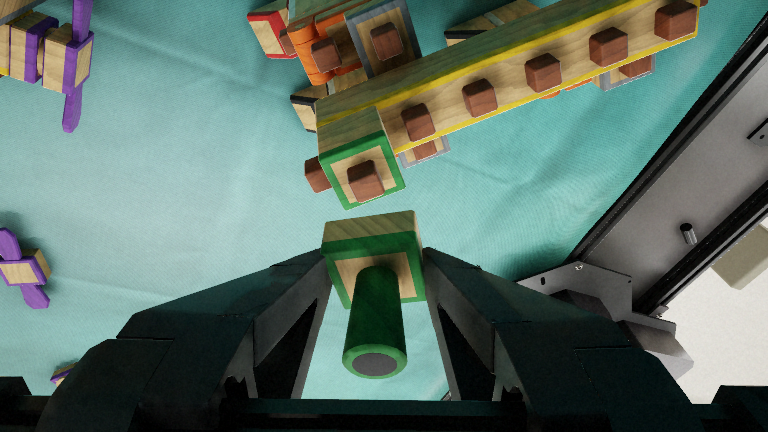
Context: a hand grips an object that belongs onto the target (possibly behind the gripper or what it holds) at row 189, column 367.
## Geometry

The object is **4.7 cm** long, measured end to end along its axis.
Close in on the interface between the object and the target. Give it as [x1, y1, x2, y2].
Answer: [270, 120, 510, 360]
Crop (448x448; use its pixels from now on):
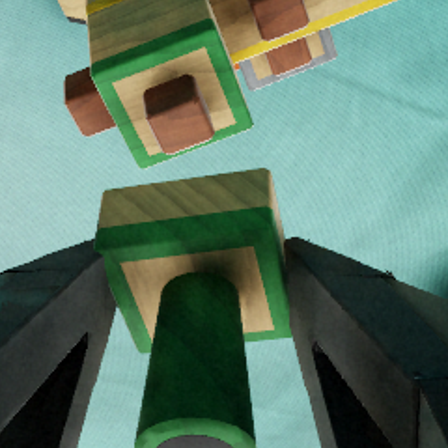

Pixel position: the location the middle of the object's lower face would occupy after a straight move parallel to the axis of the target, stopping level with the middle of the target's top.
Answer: [177, 120]

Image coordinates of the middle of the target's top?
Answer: [181, 129]

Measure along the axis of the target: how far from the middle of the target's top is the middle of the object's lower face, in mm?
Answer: 40 mm

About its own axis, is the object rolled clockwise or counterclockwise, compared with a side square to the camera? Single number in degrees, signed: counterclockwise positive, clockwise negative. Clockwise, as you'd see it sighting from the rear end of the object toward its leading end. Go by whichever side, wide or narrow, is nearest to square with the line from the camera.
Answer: +13

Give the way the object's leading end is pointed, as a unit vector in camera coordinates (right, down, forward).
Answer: [0.01, -0.68, 0.73]

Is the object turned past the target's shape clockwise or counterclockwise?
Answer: clockwise

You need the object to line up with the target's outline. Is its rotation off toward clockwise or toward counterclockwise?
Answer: It's off toward clockwise.

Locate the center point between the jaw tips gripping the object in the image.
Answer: [201, 248]

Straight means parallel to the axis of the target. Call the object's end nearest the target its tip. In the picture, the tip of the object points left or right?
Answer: right

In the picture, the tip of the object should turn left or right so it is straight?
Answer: left

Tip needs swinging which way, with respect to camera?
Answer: Away from the camera.

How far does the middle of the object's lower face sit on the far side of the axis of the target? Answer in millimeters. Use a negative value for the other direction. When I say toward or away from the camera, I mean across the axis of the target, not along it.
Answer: -3

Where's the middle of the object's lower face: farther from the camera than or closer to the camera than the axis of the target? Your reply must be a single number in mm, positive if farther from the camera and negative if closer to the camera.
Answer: -3

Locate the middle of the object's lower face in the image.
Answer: [201, 233]

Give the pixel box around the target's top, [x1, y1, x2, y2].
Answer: [145, 98, 216, 159]

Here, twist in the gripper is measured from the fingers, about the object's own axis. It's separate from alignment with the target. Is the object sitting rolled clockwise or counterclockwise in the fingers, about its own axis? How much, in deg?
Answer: 12° counterclockwise

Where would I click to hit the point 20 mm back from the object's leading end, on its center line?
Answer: [199, 316]

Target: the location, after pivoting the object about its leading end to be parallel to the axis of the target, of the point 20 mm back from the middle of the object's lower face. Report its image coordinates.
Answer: [218, 308]
